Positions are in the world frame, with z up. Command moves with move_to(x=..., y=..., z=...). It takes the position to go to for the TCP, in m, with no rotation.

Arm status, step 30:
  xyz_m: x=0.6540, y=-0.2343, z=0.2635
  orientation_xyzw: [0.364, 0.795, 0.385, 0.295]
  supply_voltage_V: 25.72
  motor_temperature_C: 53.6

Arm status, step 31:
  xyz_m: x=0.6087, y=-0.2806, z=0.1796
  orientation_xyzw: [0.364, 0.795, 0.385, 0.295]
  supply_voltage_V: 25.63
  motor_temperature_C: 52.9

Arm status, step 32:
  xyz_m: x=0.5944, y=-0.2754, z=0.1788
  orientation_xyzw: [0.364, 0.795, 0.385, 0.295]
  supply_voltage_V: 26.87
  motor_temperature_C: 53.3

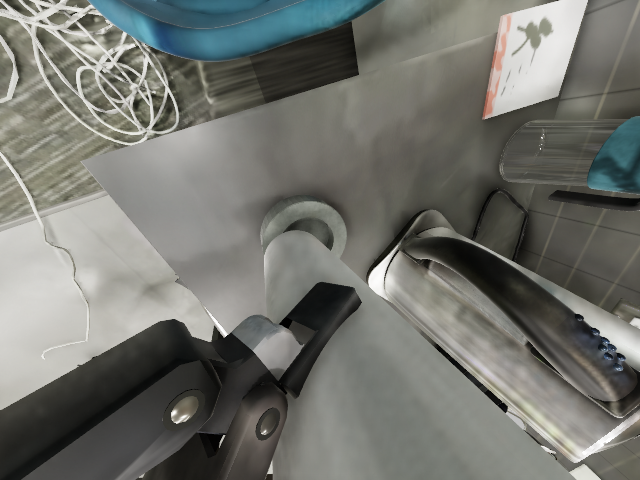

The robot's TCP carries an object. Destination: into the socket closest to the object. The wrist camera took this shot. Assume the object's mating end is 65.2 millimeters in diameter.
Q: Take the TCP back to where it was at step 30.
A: move_to(x=0.6540, y=-0.2343, z=0.2635)

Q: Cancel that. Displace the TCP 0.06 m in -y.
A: move_to(x=0.5944, y=-0.3354, z=0.1788)
